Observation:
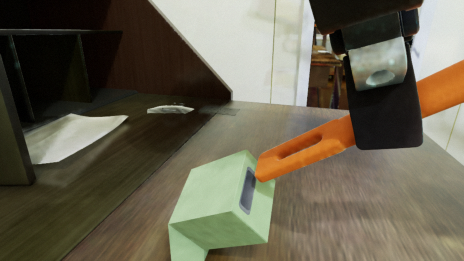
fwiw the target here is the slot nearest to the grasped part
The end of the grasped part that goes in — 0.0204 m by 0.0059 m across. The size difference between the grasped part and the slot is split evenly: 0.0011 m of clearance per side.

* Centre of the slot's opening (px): (248, 189)
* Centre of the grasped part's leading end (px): (258, 169)
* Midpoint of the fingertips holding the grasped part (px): (389, 138)
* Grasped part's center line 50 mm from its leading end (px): (344, 131)
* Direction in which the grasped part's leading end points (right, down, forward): [-0.73, 0.42, 0.53]
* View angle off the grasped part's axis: 59°
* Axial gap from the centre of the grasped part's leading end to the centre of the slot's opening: 6 mm
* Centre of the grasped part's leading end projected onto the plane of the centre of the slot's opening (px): (250, 171)
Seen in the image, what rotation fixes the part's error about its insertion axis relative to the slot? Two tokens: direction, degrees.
anticlockwise 6
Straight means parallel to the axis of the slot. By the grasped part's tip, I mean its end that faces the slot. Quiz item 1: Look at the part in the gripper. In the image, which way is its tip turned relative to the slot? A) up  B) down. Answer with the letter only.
B
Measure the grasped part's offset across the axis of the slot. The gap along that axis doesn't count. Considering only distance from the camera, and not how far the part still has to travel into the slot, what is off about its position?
It is too far from the camera
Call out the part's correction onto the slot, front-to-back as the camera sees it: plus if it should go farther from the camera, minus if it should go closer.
-7 mm
